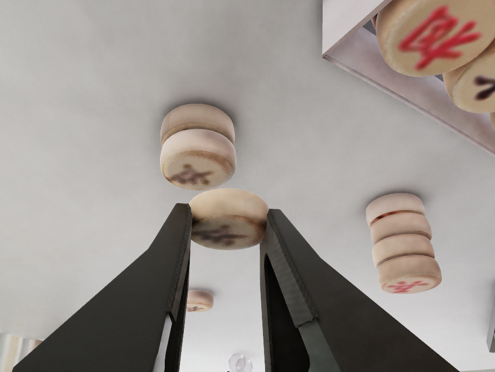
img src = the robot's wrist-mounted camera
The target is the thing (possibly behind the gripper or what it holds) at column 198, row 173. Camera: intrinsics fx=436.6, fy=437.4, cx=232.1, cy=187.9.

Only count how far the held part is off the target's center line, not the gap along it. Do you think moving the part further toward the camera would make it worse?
Yes

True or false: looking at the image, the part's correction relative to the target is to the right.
False

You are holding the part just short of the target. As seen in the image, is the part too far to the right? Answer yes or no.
Yes
